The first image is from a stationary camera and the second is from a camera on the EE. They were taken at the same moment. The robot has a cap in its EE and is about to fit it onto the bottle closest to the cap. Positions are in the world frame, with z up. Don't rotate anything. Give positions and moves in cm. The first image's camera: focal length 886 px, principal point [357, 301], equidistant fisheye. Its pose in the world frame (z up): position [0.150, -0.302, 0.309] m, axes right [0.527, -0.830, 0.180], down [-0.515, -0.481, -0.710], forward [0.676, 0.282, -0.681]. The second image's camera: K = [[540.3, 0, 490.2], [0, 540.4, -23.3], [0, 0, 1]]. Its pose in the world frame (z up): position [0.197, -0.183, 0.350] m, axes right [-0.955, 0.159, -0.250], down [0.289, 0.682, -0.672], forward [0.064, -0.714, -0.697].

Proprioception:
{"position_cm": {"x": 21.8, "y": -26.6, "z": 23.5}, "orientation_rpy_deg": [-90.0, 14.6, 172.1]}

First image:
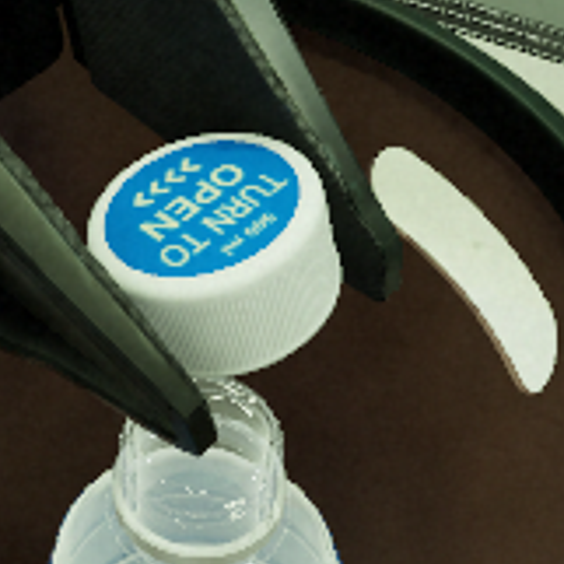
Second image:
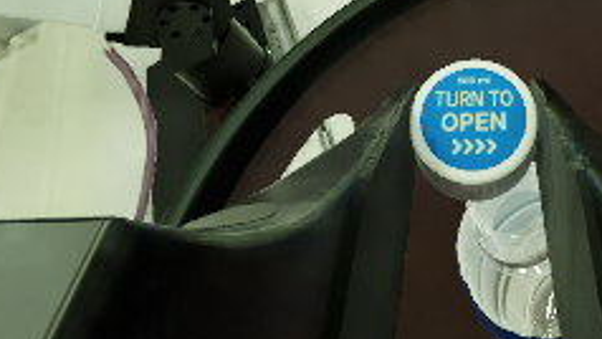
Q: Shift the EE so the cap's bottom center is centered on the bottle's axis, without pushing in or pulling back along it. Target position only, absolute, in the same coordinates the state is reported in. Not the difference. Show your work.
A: Now at {"x": 21.8, "y": -26.6, "z": 23.5}
Move by {"x": 0.0, "y": 0.2, "z": 0.0}
x: 21.8 + 0.0 = 21.8
y: -26.6 + 0.2 = -26.4
z: 23.5 + 0.0 = 23.5
Answer: {"x": 21.8, "y": -26.4, "z": 23.5}

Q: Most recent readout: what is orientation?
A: [-90.0, 14.6, 172.1]

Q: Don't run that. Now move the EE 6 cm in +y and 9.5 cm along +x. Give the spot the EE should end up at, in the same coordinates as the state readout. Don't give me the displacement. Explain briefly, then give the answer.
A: Now at {"x": 21.8, "y": -26.6, "z": 23.5}
Move by {"x": 9.5, "y": 6.0, "z": 0.0}
x: 21.8 + 9.5 = 31.3
y: -26.6 + 6.0 = -20.6
z: 23.5 + 0.0 = 23.5
Answer: {"x": 31.3, "y": -20.6, "z": 23.5}
